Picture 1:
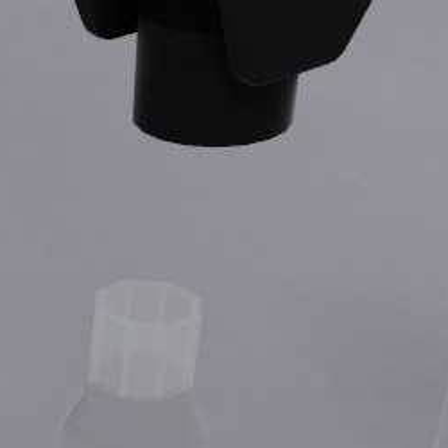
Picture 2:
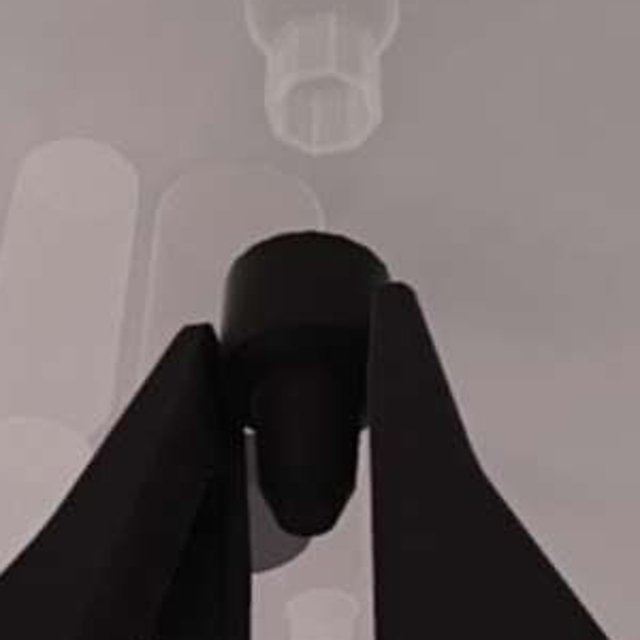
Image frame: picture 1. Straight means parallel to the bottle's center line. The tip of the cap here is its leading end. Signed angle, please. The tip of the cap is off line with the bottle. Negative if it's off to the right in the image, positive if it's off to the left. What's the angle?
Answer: -2°

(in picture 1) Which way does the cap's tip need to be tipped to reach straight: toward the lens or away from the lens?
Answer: Toward the lens, by 3°.

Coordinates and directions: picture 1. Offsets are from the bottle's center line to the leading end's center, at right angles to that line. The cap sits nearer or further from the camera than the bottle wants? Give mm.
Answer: Further, 1.4 mm.

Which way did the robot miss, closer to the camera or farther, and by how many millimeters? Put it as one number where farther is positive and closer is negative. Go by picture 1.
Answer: +1.4 mm

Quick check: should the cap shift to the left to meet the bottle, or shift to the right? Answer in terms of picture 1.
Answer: It should shift to the left.

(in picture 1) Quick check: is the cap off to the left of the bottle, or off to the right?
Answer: It's off to the right.
